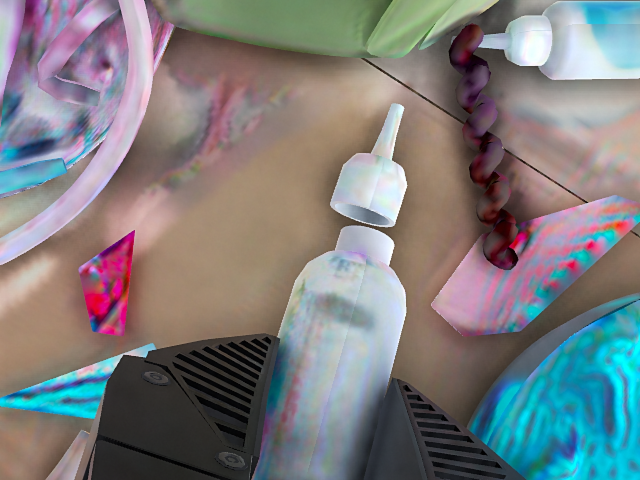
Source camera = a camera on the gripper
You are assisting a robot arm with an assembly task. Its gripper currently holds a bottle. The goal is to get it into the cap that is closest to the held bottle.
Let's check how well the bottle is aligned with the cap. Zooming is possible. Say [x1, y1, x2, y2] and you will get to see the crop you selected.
[180, 160, 460, 440]
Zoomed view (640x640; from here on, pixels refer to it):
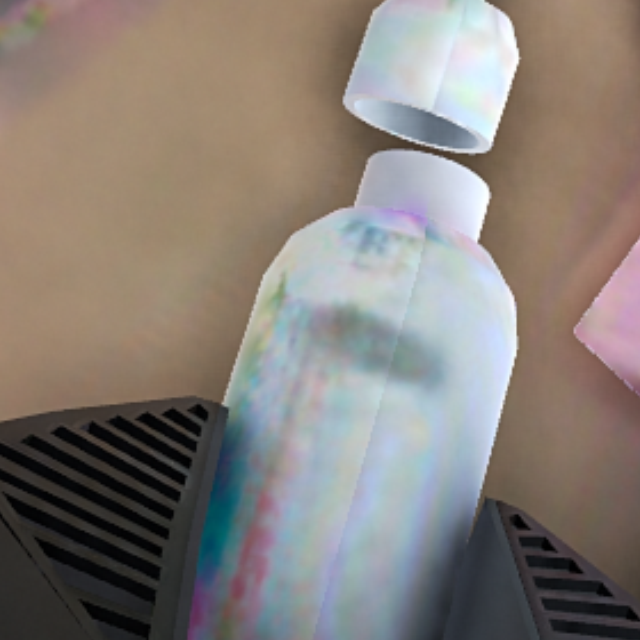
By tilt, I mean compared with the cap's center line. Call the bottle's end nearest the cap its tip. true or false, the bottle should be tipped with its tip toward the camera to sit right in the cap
true
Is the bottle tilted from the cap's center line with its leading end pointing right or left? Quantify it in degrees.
2° left
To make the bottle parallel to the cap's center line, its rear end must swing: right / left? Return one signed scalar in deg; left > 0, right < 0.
+2
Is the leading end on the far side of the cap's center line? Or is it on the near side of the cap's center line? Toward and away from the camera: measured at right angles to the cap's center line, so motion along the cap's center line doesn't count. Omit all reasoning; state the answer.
near side
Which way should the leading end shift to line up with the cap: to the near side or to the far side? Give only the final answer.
far side
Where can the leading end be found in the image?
(428, 180)
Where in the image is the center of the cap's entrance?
(416, 124)
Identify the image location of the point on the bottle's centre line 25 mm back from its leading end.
(373, 370)
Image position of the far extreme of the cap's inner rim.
(412, 138)
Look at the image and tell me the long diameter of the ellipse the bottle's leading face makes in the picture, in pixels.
127
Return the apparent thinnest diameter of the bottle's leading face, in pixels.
50
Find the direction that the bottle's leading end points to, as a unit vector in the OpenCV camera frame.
[0.28, -0.88, 0.38]
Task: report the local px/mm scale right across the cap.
7.9
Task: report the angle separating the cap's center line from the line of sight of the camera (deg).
77
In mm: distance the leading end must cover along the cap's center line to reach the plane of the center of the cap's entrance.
8.0 mm
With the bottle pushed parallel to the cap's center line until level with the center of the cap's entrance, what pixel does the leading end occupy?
(447, 119)
